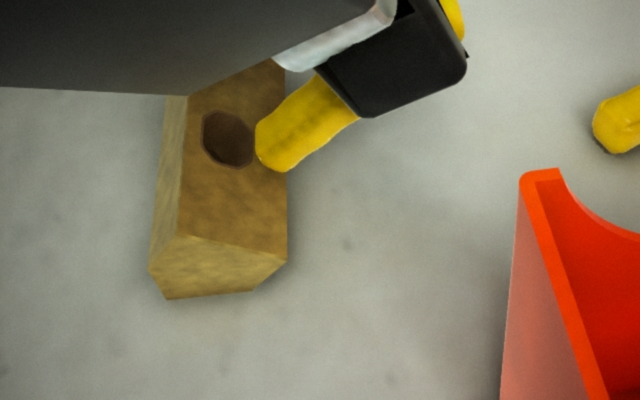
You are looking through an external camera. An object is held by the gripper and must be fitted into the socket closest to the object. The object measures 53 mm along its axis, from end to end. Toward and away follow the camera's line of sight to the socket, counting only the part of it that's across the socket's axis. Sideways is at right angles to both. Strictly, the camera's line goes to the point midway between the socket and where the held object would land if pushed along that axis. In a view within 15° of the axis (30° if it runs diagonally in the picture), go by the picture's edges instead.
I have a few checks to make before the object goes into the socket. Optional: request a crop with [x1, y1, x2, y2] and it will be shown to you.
[150, 70, 350, 270]
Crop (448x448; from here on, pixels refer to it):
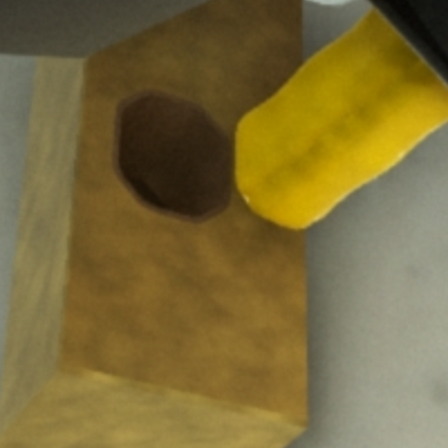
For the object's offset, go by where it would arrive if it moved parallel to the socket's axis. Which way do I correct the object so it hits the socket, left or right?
left
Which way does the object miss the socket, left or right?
right
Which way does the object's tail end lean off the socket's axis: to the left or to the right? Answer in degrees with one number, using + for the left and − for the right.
-7
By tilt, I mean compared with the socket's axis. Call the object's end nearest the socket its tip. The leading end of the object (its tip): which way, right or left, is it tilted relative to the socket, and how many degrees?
Left, 7°
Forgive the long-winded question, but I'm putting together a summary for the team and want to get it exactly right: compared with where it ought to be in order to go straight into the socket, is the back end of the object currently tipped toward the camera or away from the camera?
Away
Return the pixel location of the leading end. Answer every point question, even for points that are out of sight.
(267, 180)
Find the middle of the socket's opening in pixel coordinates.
(173, 155)
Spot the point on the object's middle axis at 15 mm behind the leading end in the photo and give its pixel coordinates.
(361, 104)
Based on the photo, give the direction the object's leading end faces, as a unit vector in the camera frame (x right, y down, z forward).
[-0.65, 0.43, 0.63]
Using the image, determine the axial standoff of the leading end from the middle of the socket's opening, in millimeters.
3 mm
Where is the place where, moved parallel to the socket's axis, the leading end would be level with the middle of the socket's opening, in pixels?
(253, 195)
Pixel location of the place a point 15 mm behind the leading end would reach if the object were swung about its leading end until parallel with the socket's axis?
(340, 97)
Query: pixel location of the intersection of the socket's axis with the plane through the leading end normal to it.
(186, 138)
